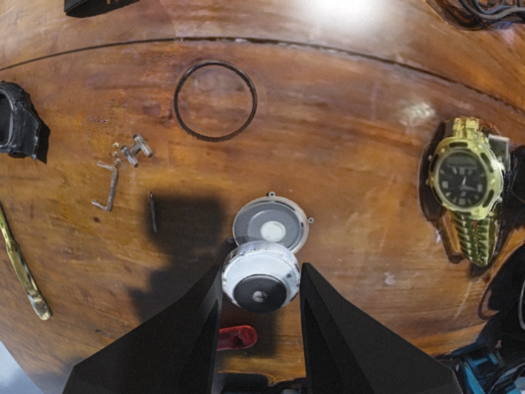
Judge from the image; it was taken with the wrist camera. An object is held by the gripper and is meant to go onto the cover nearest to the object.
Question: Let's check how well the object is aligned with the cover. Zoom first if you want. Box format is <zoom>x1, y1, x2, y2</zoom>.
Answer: <zoom>200, 150, 390, 340</zoom>
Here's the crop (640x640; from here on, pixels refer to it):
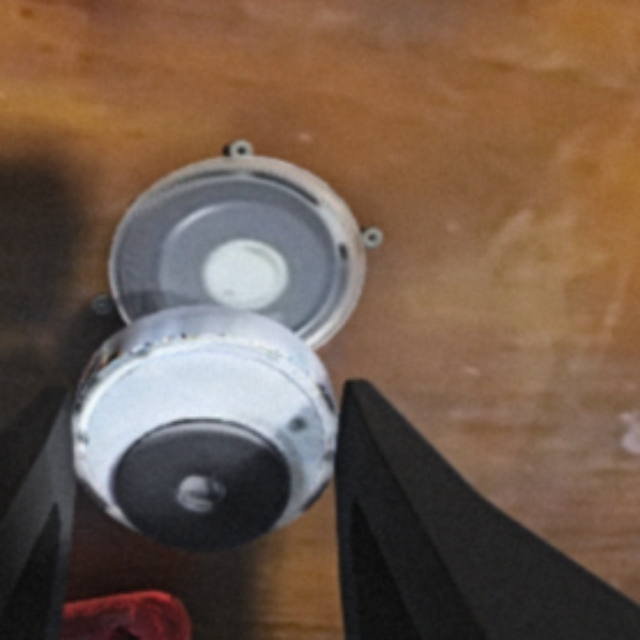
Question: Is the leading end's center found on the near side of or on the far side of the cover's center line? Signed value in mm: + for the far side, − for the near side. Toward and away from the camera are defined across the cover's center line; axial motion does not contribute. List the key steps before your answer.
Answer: Leading end at (205, 417), cover at (243, 282)
Gap along the axis ≈ 32.6 mm
Pushed straight on, it lands at (210, 295)
Its miss has a component of 13.5 px to the far side
Scale that way ≈ 5.23 px/mm
Offset = 13.5 / 5.23 = 2.6 mm
Answer: +2.6
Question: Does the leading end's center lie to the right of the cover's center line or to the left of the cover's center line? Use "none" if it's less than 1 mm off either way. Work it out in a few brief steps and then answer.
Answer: Leading end at (205, 417), cover at (243, 282)
Gap along the axis ≈ 32.6 mm
Pushed straight on, it lands at (210, 295)
Its miss has a component of 33.0 px left
Scale that way ≈ 6.07 px/mm
Offset = 33.0 / 6.07 = 5.4 mm
Answer: left
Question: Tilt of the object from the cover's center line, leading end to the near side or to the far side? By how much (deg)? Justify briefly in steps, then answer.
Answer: Leading end at (205, 417)
10 mm back along its center line: (204, 464)
If it were straight, that would be at (203, 466)
The difference has a component of 2.1 px to the near side
At about 5.89 px/mm, that's 2.1 / 5.89 = 0.4 mm
Its back end leans asin(0.4 / 10) = 2° that way, so its leading end points to the far side
Answer: far side, 2°
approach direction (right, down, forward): [0.02, -0.37, 0.93]
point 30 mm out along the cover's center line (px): (245, 391)
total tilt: 2°
